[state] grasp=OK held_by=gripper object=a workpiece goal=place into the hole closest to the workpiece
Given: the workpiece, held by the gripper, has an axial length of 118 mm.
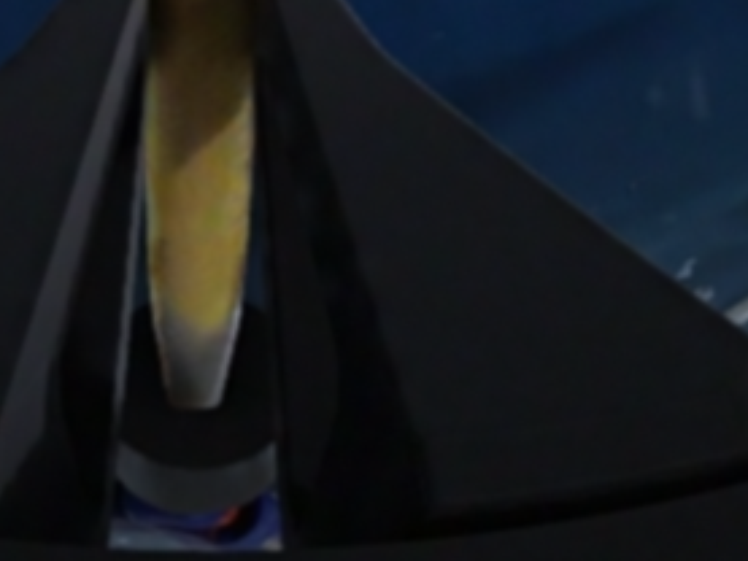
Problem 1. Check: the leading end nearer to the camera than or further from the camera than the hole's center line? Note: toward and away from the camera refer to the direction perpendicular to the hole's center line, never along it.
nearer

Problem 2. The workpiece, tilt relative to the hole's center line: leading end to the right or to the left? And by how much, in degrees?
0.1 degrees left

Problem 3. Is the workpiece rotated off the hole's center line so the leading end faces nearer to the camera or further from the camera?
nearer

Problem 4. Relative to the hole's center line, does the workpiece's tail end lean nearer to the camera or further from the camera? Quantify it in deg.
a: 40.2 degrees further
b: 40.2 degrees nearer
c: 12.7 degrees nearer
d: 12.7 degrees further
d

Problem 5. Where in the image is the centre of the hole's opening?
(198, 377)

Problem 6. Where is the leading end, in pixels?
(194, 399)

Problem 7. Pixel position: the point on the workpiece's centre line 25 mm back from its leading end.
(195, 307)

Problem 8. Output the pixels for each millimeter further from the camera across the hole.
5.4

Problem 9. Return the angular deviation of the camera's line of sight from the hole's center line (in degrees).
22.0

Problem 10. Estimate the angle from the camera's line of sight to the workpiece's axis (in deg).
33.5

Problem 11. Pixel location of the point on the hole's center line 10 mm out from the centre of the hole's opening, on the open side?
(198, 354)

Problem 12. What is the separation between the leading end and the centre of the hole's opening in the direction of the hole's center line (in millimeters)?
1.6

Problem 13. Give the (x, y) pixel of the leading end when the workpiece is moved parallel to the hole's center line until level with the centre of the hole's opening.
(194, 402)

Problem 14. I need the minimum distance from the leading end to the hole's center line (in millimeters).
4.7
